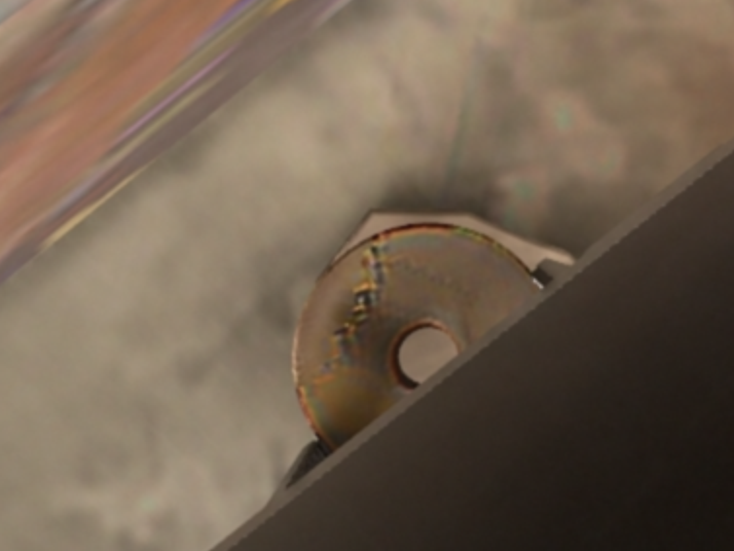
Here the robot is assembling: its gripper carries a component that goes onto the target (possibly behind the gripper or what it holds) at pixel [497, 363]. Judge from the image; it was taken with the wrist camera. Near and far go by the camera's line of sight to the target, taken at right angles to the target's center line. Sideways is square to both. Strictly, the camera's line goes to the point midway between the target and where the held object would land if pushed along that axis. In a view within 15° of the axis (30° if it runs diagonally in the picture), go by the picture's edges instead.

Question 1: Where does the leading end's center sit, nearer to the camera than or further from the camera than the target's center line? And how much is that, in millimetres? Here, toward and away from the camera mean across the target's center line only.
Nearer, 31.6 mm
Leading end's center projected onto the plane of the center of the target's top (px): x=409, y=313
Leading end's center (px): x=427, y=354
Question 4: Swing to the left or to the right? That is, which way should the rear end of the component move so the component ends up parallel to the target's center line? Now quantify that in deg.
Right, 6 deg
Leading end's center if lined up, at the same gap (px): x=534, y=413
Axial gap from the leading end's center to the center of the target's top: 37.6 mm
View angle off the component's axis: 19 deg
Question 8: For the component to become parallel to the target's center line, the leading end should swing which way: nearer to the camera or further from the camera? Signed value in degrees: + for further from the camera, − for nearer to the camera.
-5
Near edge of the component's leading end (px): x=361, y=242
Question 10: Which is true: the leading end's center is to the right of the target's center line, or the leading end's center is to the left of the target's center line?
Left
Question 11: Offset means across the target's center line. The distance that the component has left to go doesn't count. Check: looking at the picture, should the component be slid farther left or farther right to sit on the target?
Farther right
